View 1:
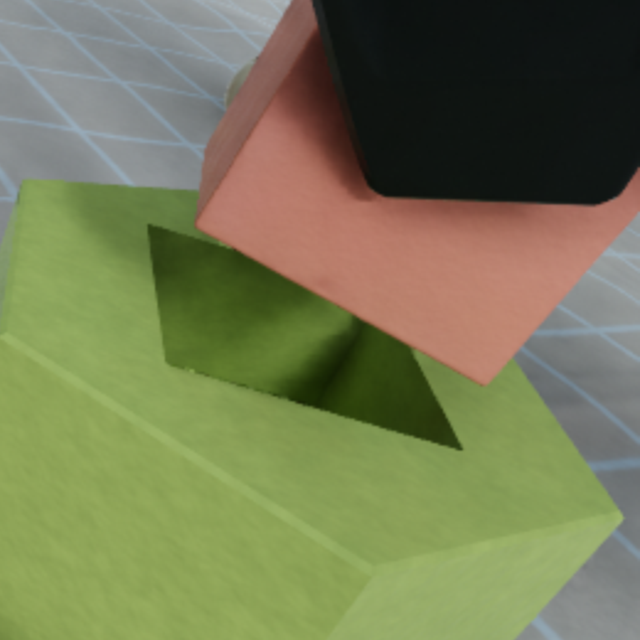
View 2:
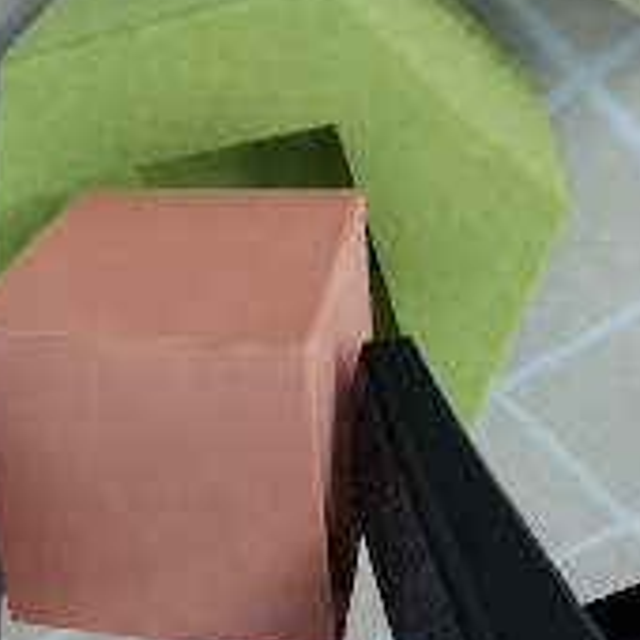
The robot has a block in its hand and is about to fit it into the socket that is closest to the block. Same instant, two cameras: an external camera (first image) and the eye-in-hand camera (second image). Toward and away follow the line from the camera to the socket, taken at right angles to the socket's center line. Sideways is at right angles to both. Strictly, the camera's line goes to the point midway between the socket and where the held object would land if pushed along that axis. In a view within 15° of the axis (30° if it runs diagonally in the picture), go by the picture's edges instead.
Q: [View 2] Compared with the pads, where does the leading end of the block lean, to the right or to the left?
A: right
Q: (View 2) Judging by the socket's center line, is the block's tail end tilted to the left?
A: yes
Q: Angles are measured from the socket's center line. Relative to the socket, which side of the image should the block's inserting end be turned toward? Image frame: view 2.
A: Left
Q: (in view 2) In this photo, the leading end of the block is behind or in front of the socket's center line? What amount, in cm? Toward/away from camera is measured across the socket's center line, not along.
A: 0.0 cm
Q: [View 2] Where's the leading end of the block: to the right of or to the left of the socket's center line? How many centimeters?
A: 0.0 cm
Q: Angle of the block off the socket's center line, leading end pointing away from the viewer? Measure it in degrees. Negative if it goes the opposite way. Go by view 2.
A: +6
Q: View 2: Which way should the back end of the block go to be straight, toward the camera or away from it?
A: Away from the camera, by 6°.
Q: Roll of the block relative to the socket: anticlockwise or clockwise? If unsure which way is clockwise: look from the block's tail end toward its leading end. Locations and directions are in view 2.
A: clockwise
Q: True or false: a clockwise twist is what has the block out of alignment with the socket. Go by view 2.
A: True
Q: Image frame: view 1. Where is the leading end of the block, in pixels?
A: (325, 254)
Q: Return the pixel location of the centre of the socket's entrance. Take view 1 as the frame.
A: (288, 324)
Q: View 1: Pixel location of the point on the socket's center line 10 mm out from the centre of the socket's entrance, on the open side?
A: (325, 257)
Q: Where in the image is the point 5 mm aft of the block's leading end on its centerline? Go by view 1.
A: (350, 219)
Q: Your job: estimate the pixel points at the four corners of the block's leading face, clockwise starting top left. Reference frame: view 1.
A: (202, 150), (428, 272), (487, 391), (189, 229)
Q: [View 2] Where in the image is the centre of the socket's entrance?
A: (242, 267)
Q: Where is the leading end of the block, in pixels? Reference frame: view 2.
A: (232, 317)
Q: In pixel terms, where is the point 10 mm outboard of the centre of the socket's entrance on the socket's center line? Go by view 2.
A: (230, 313)
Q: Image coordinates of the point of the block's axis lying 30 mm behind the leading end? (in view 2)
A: (156, 469)
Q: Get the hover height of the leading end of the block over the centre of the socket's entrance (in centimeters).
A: 1.0 cm
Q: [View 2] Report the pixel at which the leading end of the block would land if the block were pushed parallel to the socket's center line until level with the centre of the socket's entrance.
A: (244, 269)
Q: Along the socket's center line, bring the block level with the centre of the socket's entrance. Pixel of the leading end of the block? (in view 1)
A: (286, 324)
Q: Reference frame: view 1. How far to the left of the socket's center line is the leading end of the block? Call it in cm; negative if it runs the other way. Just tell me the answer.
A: 0.0
